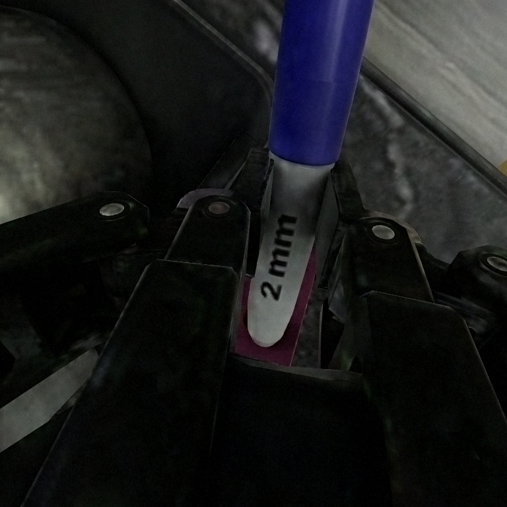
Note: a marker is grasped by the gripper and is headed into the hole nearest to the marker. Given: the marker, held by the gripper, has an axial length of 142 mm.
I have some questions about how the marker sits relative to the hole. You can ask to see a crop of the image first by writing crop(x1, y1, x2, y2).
crop(120, 210, 340, 430)
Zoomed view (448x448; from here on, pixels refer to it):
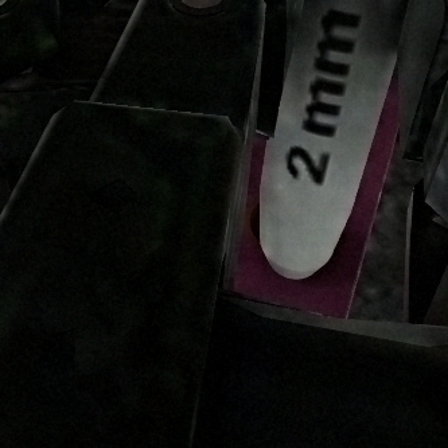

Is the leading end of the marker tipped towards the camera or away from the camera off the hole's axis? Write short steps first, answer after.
Leading end at [292, 260]
50 mm back along its center line: [329, 72]
If it were straight, that would be at [327, 60]
The difference has a component of 11.4 px towards the camera
At about 2.77 px/mm, that's 11.4 / 2.77 = 4.1 mm
Its back end leans asin(4.1 / 50) = 5° that way, so its leading end points away from the camera
So: Away

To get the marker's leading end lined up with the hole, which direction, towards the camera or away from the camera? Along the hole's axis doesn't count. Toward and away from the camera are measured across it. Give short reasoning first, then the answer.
Leading end at [292, 260], hole at [295, 224]
Gap along the axis ≈ 1.0 mm
Pushed straight in, it lands at [292, 264]
Its miss has a component of 39.2 px towards the camera
Scale that way ≈ 3.18 px/mm
Offset = 39.2 / 3.18 = 12.3 mm
So: Away

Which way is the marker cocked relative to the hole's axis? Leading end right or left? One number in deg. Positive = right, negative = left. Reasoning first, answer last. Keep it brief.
Leading end at [292, 260]
50 mm back along its center line: [329, 72]
If it were straight, that would be at [327, 60]
The difference has a component of 3.3 px right
At about 5.77 px/mm, that's 3.3 / 5.77 = 0.6 mm
Its back end leans asin(0.6 / 50) = 1° that way, so its leading end points left
So: -1

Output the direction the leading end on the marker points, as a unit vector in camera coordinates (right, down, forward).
[-0.11, 0.80, 0.59]

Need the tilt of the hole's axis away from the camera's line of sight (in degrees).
47°
